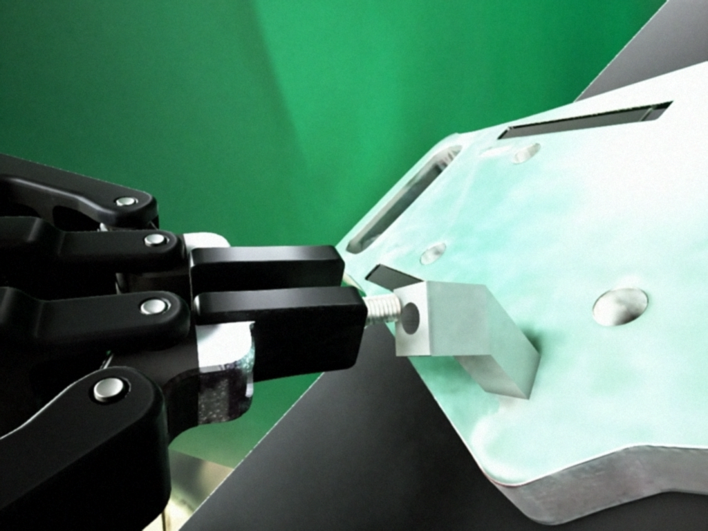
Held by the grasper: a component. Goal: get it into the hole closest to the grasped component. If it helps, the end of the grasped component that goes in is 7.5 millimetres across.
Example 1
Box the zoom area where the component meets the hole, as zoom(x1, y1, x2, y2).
zoom(340, 240, 440, 340)
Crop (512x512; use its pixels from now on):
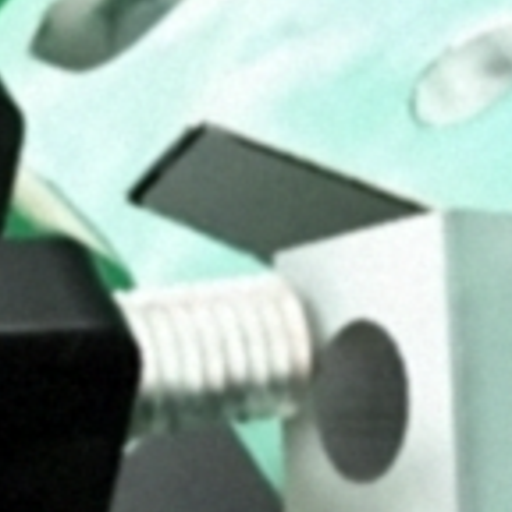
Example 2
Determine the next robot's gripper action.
Tilt the component's back end 8° up in the image and 5° toward the camera, pivoting on its leading end. Move the component 2.7 mm down in the image and 6.9 mm toward the camera. Then slide it straight in.
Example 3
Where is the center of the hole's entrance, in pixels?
(361, 400)
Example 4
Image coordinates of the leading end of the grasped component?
(275, 346)
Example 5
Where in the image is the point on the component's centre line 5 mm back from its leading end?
(189, 357)
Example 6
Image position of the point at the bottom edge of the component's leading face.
(282, 418)
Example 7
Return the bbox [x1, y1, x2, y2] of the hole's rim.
[314, 317, 410, 484]
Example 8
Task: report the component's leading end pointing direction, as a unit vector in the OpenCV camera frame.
[0.92, -0.08, 0.39]
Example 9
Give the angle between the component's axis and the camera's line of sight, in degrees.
63°
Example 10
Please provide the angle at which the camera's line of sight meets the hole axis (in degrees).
55°
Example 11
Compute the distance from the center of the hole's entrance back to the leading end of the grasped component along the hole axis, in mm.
0.8 mm
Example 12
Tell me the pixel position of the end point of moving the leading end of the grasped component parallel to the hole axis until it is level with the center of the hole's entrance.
(287, 346)
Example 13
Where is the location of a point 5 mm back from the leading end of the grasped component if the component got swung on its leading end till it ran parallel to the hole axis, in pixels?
(192, 343)
